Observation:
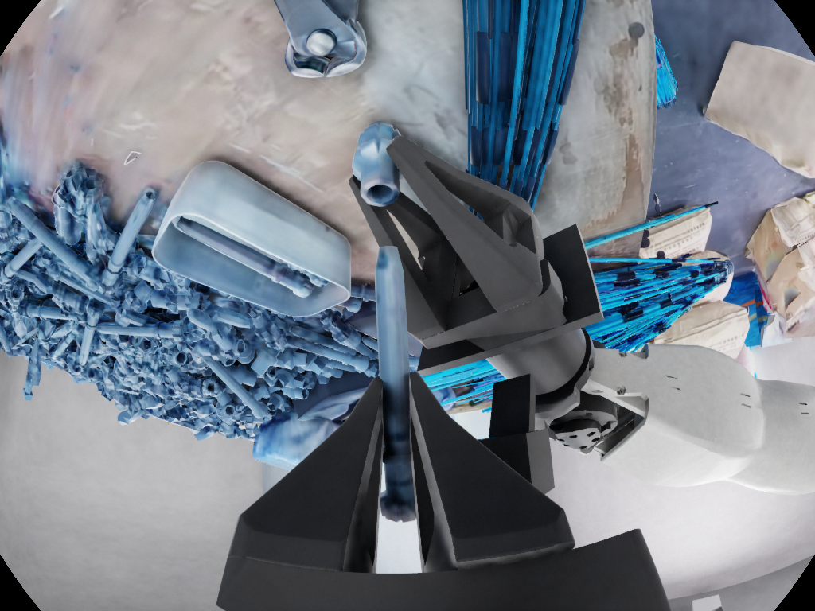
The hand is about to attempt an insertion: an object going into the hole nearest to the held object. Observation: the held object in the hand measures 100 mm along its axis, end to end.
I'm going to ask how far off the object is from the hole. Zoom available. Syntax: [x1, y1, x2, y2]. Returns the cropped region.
[280, 130, 510, 360]
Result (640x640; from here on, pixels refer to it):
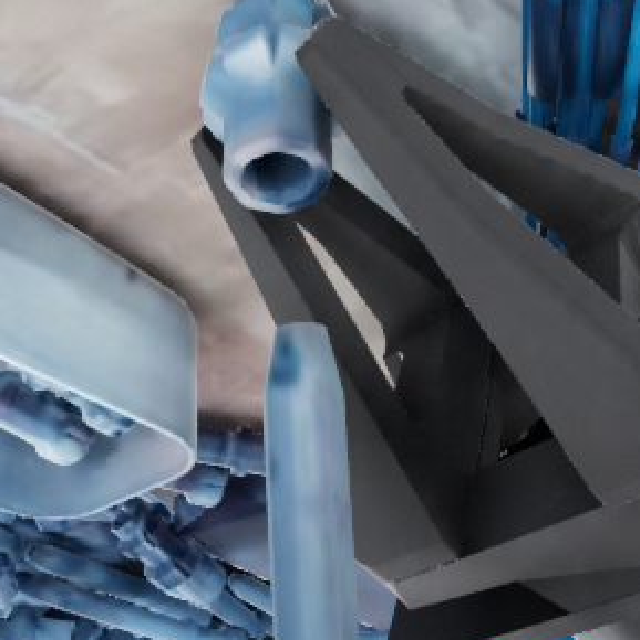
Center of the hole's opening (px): (278, 179)
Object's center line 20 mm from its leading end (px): (307, 482)
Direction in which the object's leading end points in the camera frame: [-0.06, -0.99, 0.09]
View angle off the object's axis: 75°
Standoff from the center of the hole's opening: 21.7 mm
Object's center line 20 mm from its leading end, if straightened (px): (305, 466)
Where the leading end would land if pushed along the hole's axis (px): (295, 207)

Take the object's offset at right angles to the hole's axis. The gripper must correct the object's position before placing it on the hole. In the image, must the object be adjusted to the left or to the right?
To the left

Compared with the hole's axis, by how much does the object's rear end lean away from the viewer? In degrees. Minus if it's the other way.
20

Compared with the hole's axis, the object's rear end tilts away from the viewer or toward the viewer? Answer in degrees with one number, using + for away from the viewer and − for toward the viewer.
20

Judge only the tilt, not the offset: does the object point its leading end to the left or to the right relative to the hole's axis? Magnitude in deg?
1° left

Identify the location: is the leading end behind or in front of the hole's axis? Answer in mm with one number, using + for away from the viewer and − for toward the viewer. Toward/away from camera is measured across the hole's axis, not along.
6.0

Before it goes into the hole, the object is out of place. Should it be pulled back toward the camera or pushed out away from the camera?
Pulled back
